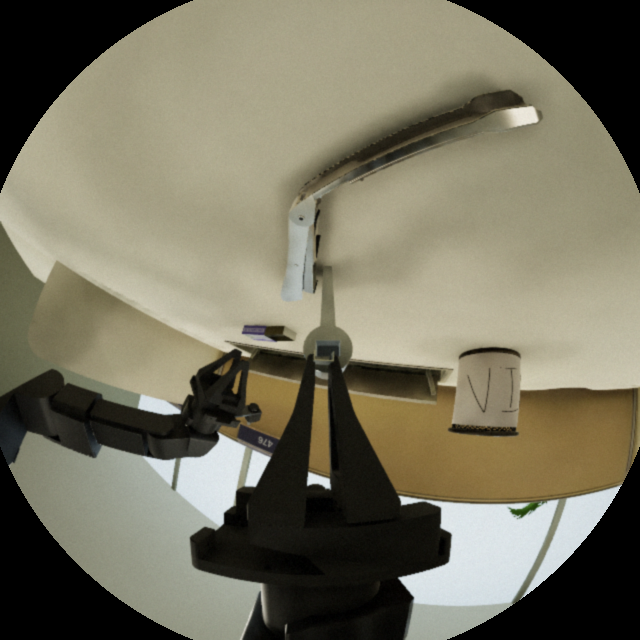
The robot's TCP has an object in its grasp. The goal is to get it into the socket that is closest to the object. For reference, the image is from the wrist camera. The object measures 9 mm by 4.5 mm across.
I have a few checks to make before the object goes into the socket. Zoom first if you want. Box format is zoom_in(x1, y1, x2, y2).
zoom_in(260, 310, 360, 410)
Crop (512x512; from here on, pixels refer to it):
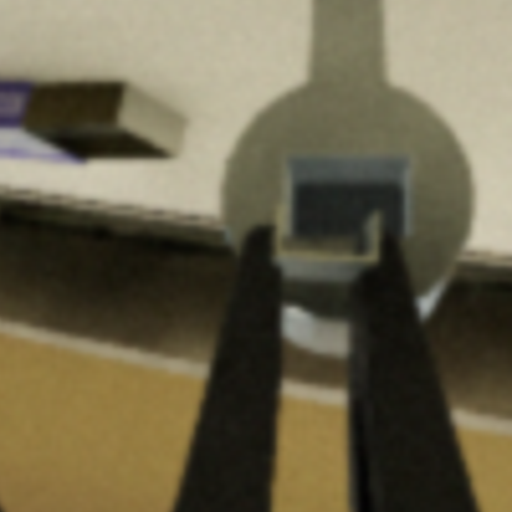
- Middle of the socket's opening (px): (348, 196)
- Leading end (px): (315, 258)
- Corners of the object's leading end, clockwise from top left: (274, 235), (357, 240), (355, 281), (271, 276)
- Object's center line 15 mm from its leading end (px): (322, 245)
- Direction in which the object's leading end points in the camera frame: [-0.04, 0.25, 0.97]
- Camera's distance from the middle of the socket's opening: 13.3 cm

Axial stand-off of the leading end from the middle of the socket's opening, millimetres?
Can't tell exactly from nearly end-on: roughly 0 to 3 mm. A side view would settle it.
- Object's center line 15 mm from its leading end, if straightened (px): (312, 230)
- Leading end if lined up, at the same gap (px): (348, 194)
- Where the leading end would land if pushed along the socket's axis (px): (315, 259)

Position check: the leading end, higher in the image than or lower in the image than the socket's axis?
Lower

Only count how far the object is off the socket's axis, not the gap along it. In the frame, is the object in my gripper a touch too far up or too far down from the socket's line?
down

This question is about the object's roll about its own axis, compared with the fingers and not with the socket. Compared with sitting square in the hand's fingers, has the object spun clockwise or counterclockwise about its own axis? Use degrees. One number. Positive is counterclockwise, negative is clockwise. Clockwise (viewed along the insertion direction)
-2.2

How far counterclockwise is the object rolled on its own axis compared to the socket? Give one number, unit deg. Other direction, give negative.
-2.9

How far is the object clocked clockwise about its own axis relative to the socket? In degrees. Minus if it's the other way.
2.9

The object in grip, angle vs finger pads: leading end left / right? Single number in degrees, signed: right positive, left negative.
0.2

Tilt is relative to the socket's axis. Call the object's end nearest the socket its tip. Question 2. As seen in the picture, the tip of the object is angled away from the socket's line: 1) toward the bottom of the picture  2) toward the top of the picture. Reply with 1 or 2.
2

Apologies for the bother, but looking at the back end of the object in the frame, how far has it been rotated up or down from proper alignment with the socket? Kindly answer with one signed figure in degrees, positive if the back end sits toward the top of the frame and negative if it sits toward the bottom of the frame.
-5.4°

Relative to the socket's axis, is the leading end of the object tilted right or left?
Left
